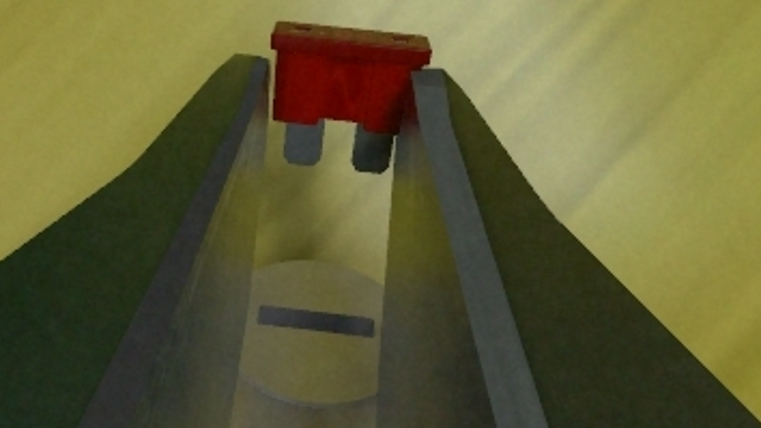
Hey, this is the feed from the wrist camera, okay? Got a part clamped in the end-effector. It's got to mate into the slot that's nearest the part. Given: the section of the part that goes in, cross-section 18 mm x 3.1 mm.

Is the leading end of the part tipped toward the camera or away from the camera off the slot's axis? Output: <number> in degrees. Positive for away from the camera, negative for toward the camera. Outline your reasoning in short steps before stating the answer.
If it were straight, the part would be seen about 63° from end-on
It's seen about 57° from end-on
Its rear end leans 63 - 57 = 6° toward the camera, so its leading end points away from the camera
Answer: 6
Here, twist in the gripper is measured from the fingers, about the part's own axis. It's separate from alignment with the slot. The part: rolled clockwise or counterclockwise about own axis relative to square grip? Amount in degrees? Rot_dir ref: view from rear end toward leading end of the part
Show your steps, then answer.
Across its leading end, its midline runs from x=283, y=162 to x=387, y=174
Square in the fingers, that would run from x=283, y=162 to x=387, y=173
So it's rolled about 0°
Answer: 0°
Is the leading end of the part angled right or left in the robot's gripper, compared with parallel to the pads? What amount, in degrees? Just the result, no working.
0°
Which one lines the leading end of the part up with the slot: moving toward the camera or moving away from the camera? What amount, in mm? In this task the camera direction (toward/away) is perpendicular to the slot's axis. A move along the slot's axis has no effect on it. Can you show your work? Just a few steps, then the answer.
Leading end at x=335, y=168, slot at x=316, y=320
Gap along the axis ≈ 31.8 mm
Pushed straight in, it lands at x=312, y=348
Its miss has a component of 27.4 px toward the camera
Scale that way ≈ 4.48 px/mm
Offset = 27.4 / 4.48 = 6.1 mm
Answer: 6.1 mm away
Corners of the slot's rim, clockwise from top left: x=259, y=304, x=373, y=318, x=375, y=338, x=255, y=323
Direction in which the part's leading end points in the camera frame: [-0.08, 0.89, 0.44]
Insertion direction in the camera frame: [-0.09, 0.93, 0.36]
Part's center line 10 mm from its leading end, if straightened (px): x=343, y=100
